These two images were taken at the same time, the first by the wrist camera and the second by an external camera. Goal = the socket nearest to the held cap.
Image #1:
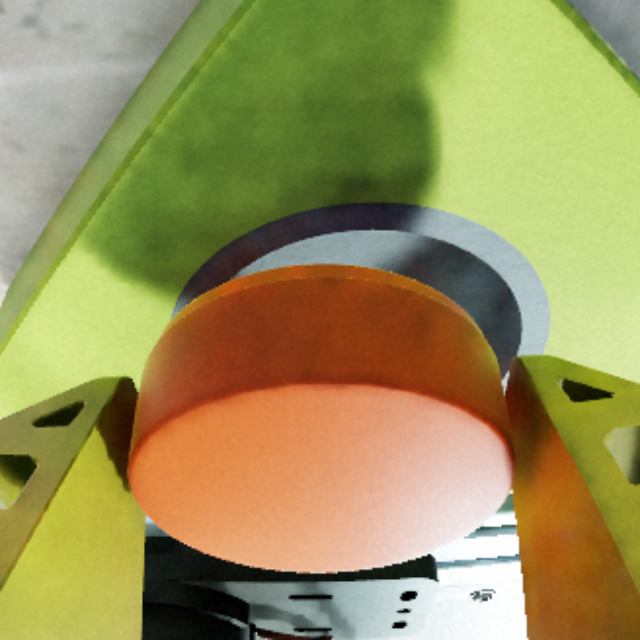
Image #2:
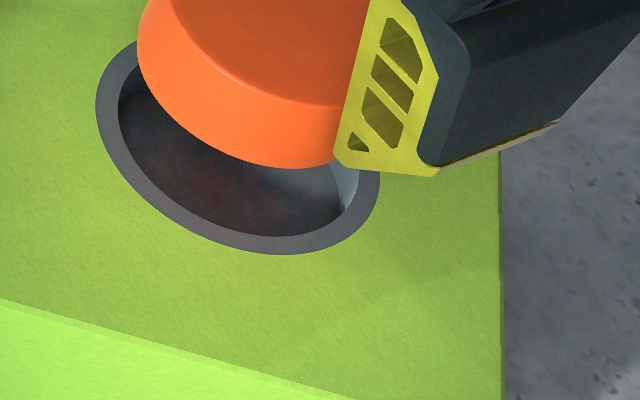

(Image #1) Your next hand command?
Move the held cap 7 mm right and 4 mm away from the camera. Then slide it straight in.
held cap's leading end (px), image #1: (320, 390)
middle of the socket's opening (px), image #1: (361, 355)
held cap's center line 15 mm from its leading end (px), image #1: (322, 479)
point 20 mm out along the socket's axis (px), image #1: (370, 464)
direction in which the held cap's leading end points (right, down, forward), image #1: [0.02, -0.67, 0.74]
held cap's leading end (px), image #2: (253, 77)
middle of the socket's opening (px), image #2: (240, 137)
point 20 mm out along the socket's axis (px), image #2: (274, 70)
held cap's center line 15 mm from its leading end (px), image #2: (280, 25)
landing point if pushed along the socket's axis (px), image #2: (237, 109)
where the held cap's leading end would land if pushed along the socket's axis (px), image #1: (319, 340)
